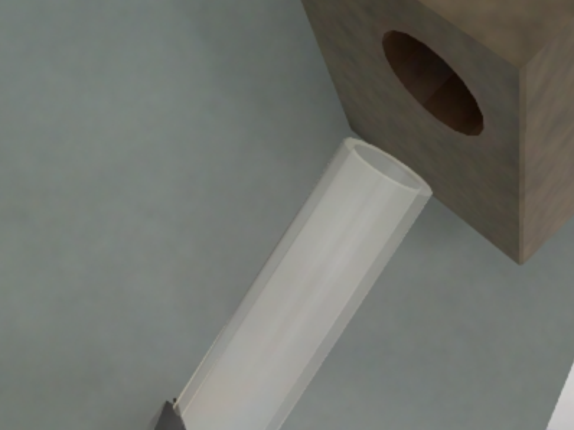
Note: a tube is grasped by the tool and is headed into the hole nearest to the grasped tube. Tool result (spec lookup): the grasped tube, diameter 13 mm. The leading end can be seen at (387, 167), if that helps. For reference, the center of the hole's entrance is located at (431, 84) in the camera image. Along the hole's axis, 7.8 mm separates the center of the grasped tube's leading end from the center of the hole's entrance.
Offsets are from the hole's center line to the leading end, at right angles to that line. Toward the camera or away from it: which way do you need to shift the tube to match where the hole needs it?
Toward
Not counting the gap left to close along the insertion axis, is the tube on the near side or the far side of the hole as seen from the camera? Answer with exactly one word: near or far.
far
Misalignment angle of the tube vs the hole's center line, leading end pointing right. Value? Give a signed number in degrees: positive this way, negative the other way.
-12
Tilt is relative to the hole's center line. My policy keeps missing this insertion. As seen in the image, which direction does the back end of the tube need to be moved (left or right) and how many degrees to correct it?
Left, 12 degrees
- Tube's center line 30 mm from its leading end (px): (257, 369)
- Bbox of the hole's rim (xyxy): [382, 30, 483, 135]
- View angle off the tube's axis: 78°
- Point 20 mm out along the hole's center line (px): (305, 211)
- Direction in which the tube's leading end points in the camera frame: [0.54, -0.84, -0.07]
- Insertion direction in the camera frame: [0.71, -0.71, -0.05]
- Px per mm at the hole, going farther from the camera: 3.1
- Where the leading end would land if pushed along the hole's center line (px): (432, 122)
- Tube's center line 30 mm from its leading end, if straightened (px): (217, 337)
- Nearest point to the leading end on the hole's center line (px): (382, 134)
